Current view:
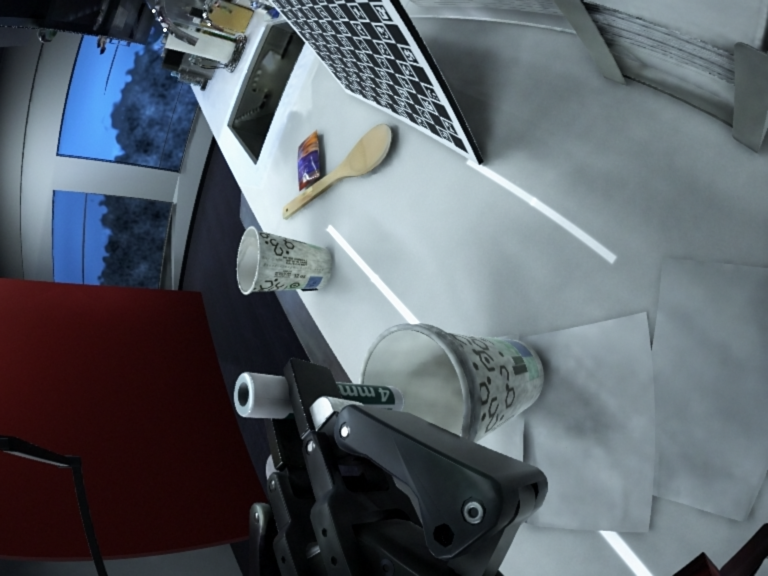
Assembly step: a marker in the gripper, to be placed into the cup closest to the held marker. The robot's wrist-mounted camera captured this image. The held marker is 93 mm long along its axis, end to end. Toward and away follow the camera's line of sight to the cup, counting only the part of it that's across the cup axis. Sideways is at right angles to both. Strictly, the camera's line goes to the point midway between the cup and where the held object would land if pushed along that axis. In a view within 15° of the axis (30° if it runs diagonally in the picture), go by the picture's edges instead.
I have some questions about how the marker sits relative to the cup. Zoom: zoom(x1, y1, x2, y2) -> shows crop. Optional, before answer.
zoom(250, 280, 540, 570)
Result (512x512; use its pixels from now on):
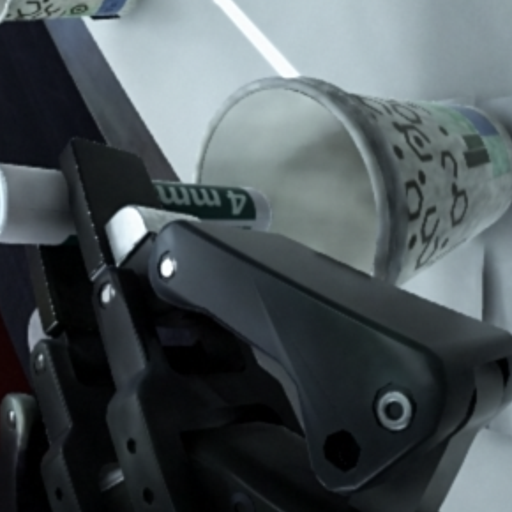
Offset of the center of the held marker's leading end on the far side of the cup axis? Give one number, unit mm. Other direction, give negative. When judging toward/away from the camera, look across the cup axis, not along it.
1
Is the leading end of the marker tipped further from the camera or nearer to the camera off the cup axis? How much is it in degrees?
further, 10 degrees
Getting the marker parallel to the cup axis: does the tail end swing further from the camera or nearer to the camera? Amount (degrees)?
further, 10 degrees
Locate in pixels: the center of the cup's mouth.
(273, 213)
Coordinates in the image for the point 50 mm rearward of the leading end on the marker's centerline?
(133, 212)
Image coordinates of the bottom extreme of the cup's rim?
(299, 336)
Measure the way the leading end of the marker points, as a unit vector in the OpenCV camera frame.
[0.65, 0.24, 0.72]
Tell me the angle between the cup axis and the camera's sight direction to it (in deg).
47 degrees
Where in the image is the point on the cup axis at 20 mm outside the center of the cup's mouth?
(226, 222)
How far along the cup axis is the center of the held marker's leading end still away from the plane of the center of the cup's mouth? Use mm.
8 mm
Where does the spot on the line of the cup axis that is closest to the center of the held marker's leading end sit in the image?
(256, 216)
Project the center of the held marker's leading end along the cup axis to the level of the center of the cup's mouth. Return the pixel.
(271, 211)
